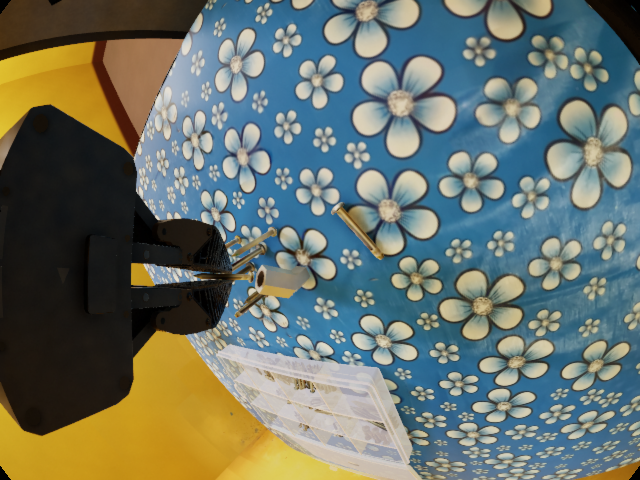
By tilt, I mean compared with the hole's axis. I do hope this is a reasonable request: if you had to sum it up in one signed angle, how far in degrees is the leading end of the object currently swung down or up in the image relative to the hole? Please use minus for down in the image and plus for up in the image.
+9°

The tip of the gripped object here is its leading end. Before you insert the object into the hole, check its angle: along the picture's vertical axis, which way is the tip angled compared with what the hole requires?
Up

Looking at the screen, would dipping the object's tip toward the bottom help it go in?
Yes
